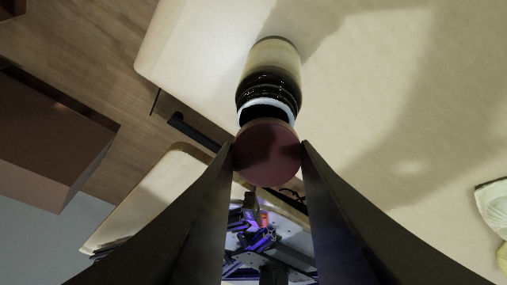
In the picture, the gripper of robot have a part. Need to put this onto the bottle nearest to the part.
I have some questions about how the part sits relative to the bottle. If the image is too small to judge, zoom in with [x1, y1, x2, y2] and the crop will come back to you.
[200, 70, 340, 210]
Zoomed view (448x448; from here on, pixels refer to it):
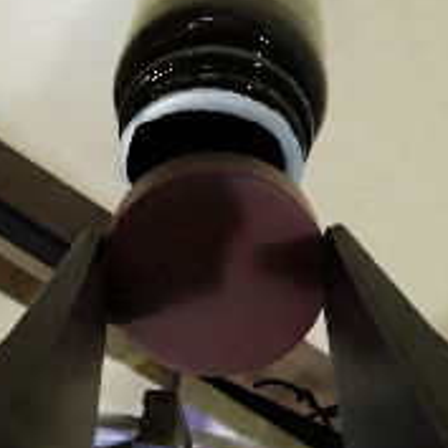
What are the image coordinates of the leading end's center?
[213, 255]
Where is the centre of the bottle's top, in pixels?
[208, 170]
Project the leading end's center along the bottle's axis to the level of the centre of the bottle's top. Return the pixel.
[219, 206]
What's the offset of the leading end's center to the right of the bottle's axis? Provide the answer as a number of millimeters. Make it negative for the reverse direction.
3.0
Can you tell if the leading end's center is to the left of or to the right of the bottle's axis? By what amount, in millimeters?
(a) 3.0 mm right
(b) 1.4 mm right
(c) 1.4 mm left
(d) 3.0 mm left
a
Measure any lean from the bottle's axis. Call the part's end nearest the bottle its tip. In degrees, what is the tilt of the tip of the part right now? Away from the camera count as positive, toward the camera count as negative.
+23.4°
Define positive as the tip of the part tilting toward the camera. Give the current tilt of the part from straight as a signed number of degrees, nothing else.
-23.4
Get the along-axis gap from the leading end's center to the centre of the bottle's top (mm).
13.7 mm
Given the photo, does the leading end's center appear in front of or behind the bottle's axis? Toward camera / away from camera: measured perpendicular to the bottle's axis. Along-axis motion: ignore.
behind
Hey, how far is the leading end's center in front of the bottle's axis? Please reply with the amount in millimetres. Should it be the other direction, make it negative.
-9.0
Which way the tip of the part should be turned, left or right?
It should be turned to the right.
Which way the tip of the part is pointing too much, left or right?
It points too much to the left.
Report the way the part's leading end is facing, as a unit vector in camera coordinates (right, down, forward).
[0.05, -0.36, 0.93]
